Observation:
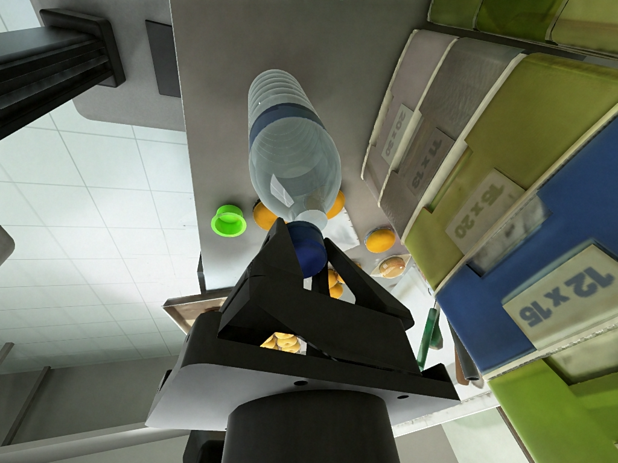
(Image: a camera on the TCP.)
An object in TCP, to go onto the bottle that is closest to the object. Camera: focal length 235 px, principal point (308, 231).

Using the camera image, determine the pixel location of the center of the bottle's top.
(310, 223)

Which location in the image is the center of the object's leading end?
(297, 242)

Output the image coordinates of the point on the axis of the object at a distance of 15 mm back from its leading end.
(300, 256)

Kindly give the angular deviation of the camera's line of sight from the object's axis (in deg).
37

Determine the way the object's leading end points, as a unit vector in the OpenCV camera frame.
[-0.14, -0.56, 0.82]

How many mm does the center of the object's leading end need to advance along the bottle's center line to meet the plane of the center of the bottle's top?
16.6 mm

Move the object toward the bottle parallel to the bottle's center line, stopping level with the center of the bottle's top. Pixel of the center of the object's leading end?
(294, 226)

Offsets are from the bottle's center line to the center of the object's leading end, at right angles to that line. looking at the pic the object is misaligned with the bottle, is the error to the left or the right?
to the left

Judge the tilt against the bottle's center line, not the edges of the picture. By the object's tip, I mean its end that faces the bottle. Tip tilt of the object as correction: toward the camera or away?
As correction, the tip should be tilted 11° toward the camera.

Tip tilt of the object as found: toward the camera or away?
As found, the tip is tilted 11° away from the camera.
